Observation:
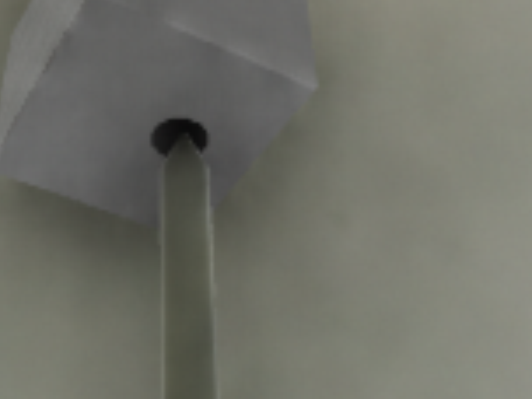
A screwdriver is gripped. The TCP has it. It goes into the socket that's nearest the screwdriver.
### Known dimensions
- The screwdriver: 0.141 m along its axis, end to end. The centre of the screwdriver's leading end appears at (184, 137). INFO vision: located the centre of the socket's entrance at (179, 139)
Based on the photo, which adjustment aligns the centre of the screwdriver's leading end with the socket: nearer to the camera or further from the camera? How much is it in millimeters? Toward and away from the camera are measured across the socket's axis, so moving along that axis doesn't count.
1.9 mm further

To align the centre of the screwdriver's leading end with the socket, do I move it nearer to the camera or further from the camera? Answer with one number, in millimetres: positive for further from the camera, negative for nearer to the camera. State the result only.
+1.9

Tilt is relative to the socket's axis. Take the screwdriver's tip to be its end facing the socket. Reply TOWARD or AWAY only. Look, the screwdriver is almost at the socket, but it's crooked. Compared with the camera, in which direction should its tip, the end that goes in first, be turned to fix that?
TOWARD

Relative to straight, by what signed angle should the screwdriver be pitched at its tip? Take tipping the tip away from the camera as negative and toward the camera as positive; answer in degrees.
+2°

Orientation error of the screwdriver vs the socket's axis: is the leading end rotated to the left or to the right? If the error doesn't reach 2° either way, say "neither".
neither

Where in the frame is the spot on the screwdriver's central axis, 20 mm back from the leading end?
(186, 271)

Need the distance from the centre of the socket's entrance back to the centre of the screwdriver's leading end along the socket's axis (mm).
1.8

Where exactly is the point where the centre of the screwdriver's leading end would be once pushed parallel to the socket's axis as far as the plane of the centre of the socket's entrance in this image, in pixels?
(184, 126)

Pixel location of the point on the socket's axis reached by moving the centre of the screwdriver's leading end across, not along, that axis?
(179, 149)
